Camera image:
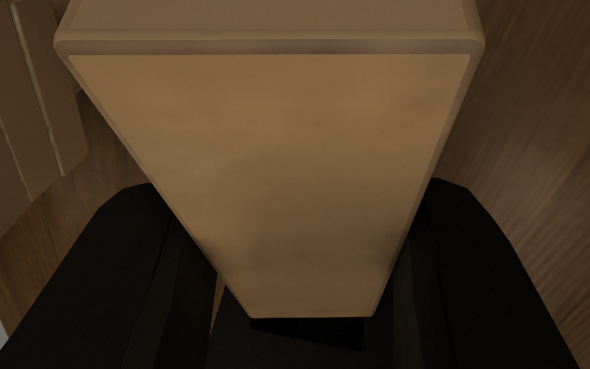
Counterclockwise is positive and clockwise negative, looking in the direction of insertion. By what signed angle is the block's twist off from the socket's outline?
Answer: +11.2°
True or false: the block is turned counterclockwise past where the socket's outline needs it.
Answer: True
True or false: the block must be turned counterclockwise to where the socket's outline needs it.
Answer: False
